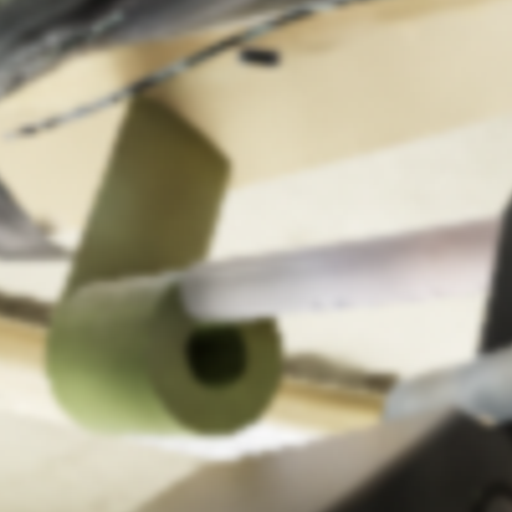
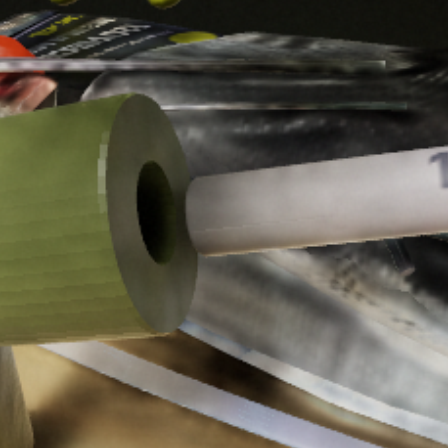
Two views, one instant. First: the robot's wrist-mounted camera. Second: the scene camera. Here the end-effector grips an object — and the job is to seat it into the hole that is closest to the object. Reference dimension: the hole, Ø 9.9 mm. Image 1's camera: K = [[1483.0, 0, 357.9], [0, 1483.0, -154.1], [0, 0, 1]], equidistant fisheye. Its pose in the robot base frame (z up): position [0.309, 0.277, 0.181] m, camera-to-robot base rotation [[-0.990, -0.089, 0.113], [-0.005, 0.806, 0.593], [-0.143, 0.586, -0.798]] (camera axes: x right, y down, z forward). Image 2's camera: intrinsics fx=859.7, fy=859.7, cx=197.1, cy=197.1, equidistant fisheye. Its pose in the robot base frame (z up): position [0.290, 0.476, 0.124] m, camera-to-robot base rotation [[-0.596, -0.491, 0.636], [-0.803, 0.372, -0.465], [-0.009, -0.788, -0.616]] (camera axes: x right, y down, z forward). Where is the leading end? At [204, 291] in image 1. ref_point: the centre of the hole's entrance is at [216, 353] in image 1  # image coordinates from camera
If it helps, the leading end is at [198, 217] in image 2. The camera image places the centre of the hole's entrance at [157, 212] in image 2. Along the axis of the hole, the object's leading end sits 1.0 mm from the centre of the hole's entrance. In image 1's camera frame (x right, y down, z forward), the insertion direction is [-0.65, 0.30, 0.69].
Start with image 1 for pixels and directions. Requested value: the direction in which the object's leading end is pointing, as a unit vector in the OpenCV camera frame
[-0.67, 0.30, 0.68]
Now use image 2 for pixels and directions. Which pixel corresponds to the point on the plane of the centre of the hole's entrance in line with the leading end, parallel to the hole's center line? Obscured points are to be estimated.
[188, 218]
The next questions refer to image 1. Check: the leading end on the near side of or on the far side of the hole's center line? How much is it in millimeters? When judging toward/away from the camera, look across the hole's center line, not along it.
Near side, 2 mm
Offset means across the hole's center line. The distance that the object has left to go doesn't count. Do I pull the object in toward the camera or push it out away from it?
Push it out away from the camera, 2 mm.
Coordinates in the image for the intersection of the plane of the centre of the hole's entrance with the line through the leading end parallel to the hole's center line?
[199, 292]
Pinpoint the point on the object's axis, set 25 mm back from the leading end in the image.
[327, 276]
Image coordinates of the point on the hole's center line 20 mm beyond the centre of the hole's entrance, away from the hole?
[312, 347]
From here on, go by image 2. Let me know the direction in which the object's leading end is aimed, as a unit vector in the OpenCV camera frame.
[-0.94, 0.11, 0.32]
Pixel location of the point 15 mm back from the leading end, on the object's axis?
[342, 201]
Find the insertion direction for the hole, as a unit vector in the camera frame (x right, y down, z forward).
[-0.94, 0.13, 0.31]
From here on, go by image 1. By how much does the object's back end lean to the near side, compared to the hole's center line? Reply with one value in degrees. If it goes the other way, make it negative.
-1
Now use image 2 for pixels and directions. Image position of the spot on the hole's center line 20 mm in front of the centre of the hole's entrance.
[370, 185]
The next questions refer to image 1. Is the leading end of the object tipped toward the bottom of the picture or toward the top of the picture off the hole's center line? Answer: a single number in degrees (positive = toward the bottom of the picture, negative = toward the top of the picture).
0
